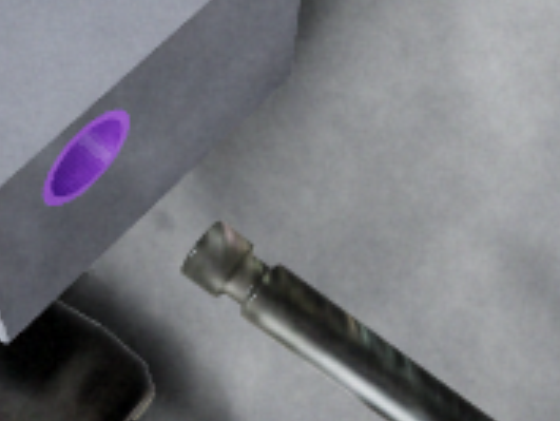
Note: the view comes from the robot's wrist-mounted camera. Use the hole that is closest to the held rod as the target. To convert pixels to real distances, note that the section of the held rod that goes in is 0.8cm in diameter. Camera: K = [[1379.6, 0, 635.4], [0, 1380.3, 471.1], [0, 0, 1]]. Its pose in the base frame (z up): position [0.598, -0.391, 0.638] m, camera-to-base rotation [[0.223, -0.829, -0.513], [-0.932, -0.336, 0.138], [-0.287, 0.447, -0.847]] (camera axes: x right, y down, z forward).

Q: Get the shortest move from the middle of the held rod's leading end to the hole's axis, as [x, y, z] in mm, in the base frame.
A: [-0.4, 0.2, 0.0]
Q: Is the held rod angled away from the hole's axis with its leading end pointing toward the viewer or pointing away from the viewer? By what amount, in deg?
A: 7° toward
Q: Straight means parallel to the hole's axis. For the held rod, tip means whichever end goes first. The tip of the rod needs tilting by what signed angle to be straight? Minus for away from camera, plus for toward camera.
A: -7°
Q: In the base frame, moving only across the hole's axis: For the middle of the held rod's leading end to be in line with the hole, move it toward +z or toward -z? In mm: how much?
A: 0.0 mm
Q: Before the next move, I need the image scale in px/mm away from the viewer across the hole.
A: 3.2
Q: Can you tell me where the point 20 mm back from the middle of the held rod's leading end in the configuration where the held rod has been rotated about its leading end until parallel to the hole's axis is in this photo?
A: (332, 353)
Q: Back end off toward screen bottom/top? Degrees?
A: Toward screen top, 3°
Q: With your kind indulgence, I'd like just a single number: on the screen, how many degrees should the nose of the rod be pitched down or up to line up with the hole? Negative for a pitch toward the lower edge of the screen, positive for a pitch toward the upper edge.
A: +3°
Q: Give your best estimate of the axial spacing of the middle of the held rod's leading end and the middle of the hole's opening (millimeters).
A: 16.5
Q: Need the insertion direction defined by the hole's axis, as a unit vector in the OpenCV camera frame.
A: [-0.77, -0.63, -0.07]
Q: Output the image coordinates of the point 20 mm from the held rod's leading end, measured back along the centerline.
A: (340, 347)
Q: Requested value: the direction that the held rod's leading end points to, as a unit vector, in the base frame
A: [0.41, 0.90, 0.14]
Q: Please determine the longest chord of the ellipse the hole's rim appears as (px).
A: 99
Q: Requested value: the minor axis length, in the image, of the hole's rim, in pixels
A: 37
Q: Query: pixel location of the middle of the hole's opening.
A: (87, 158)
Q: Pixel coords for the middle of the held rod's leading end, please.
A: (199, 245)
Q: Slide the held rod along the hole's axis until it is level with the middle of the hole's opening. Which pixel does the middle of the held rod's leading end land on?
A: (88, 155)
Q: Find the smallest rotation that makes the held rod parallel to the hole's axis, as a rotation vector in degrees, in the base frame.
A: [-7, 3, 2]
